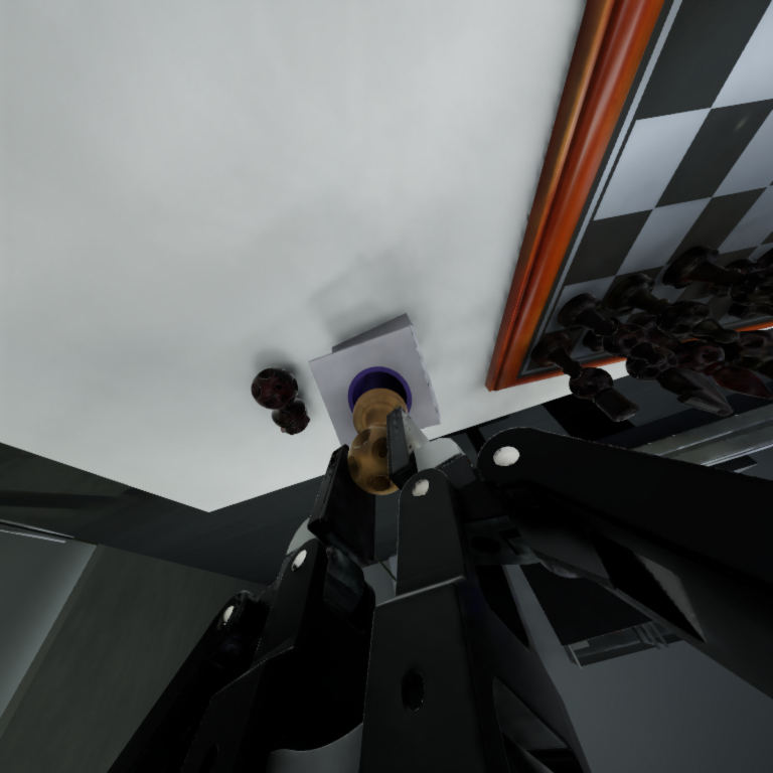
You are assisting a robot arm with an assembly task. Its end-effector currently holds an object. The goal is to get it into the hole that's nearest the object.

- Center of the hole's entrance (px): [379, 399]
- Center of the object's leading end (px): [380, 413]
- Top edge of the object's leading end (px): [380, 387]
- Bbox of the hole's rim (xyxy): [352, 371, 407, 425]
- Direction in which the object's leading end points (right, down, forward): [0.00, -0.29, 0.96]
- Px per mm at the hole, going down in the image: 1.6
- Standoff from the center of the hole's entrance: 6 mm
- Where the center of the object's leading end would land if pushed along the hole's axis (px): [382, 409]
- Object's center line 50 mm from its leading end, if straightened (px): [354, 458]
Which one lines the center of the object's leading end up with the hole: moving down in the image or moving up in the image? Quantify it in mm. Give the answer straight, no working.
Up, 6 mm
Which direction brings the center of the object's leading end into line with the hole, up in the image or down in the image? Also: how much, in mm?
Up, 6 mm
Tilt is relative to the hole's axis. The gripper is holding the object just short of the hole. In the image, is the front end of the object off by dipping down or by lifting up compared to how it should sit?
up
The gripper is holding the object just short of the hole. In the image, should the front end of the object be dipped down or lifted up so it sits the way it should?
down
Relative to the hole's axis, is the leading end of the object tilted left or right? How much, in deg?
Left, 9 deg
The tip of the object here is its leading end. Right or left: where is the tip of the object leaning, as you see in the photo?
left
